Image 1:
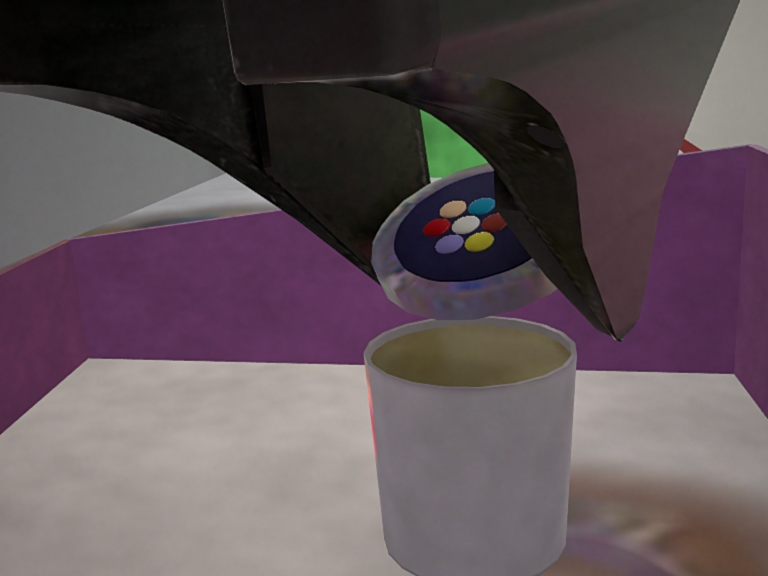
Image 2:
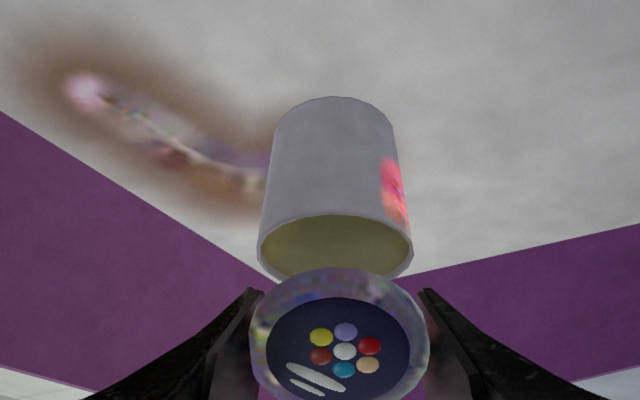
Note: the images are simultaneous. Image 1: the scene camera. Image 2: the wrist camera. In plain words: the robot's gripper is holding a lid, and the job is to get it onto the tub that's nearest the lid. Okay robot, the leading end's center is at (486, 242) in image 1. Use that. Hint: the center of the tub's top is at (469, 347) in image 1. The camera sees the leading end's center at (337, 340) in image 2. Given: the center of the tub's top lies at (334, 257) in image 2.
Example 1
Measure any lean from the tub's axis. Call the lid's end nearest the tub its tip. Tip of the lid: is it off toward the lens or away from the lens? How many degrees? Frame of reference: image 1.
Away from the lens, 22.6°
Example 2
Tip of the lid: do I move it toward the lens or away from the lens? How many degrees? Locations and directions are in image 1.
Toward the lens, 22.6°
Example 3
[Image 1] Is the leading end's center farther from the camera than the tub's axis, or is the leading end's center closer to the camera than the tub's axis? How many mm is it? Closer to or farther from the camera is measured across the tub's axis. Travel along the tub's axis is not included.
farther, 7.5 mm
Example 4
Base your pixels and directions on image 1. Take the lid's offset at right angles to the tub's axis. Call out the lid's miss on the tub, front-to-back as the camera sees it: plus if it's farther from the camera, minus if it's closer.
+7.5 mm
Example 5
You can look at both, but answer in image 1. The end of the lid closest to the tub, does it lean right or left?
It leans right.
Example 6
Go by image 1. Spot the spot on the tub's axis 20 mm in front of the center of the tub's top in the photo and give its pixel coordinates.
(466, 254)
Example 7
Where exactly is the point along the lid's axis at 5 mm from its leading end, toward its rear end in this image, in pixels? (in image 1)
(480, 223)
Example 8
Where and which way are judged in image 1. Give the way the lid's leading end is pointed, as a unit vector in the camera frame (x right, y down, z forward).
[0.32, 0.75, 0.57]
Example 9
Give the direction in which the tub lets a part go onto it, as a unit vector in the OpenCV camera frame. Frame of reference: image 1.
[0.05, 0.96, 0.27]
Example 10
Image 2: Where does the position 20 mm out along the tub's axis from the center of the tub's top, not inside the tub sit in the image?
(335, 326)
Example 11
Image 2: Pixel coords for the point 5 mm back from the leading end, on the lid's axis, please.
(337, 354)
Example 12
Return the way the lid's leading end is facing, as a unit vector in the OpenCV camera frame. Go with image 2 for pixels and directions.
[0.03, -0.46, 0.89]
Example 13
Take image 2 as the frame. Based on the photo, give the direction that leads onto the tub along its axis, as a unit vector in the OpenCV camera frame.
[0.01, -0.81, 0.59]
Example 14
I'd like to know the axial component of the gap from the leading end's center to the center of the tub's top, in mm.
20.6 mm
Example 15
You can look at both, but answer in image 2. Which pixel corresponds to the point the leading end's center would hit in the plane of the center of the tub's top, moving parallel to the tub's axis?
(336, 271)
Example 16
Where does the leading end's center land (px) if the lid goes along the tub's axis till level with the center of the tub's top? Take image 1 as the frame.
(488, 335)
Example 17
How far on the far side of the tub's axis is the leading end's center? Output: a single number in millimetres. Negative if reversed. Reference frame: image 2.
8.5
